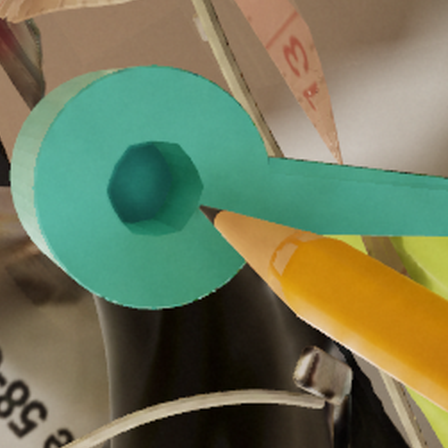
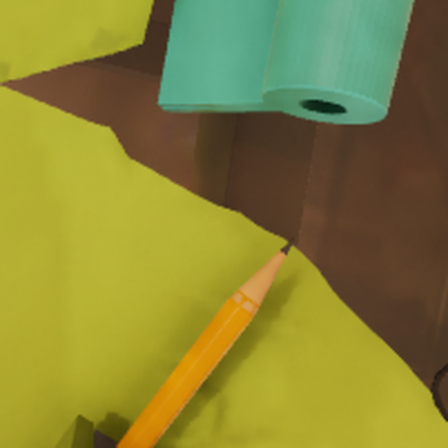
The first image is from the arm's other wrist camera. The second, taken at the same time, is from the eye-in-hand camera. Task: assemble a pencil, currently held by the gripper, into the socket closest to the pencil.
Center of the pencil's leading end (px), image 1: (201, 207)
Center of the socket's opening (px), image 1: (155, 188)
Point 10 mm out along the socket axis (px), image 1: (171, 193)
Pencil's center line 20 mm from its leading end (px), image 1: (326, 282)
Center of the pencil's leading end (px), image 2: (294, 238)
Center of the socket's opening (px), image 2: (322, 107)
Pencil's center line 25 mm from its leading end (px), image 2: (224, 330)
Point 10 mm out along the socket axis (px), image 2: (311, 157)
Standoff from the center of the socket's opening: 2.71 cm
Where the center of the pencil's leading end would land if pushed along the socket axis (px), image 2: (323, 106)
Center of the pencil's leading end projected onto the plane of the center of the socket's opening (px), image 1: (152, 191)
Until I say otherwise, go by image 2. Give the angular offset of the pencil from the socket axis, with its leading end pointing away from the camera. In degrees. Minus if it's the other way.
-2
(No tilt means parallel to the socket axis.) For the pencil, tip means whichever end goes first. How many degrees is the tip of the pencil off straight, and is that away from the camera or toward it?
2°, toward the camera
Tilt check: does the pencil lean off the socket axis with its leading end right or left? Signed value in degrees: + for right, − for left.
26
